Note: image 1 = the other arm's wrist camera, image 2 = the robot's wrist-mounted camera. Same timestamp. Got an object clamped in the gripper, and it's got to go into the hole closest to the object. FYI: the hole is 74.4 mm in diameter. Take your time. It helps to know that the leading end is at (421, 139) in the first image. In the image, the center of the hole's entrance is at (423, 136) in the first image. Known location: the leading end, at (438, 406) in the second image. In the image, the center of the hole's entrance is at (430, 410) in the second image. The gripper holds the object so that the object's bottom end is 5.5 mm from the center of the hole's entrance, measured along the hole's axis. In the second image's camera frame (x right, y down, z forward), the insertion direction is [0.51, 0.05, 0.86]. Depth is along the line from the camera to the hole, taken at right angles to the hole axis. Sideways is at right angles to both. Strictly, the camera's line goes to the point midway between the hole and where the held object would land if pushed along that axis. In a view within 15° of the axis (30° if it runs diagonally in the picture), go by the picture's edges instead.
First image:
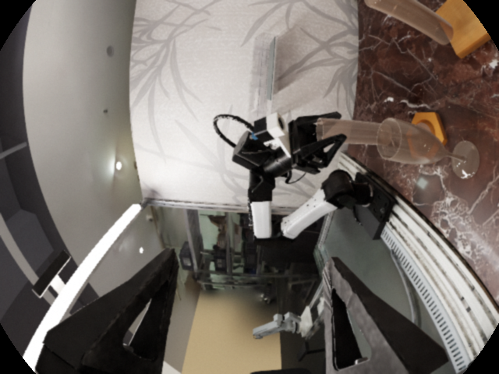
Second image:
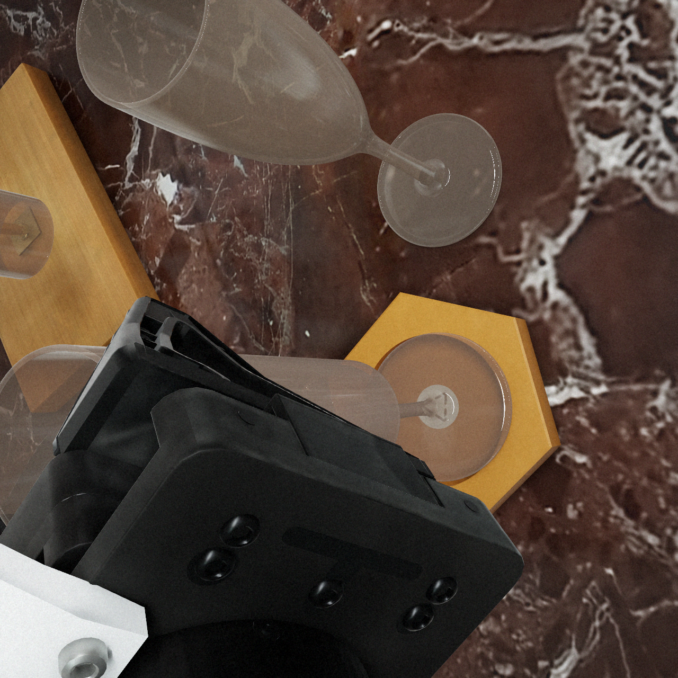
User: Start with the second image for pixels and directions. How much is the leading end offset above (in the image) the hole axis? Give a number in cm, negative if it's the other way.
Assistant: 0.18
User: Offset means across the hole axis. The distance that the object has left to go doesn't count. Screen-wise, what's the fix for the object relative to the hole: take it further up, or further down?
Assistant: Take it further down on the screen.
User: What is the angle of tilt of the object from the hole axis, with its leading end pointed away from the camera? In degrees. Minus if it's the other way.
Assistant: 5
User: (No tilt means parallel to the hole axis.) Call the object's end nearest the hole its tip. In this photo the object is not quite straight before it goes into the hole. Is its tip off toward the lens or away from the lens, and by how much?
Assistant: Away from the lens, 5°
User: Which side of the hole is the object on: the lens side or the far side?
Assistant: the lens side
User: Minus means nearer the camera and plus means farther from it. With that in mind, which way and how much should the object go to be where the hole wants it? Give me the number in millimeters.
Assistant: +7.1 mm
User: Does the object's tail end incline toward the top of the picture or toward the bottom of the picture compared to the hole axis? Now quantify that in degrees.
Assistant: down, 1°
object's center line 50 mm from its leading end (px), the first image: (406, 136)
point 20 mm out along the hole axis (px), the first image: (417, 134)
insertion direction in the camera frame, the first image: [1.00, 0.05, -0.01]
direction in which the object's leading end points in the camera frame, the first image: [1.00, -0.02, -0.08]
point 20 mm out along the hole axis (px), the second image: (412, 411)
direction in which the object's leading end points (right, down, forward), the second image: [0.43, 0.04, 0.90]
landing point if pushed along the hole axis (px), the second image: (443, 406)
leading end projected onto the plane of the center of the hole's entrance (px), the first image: (423, 139)
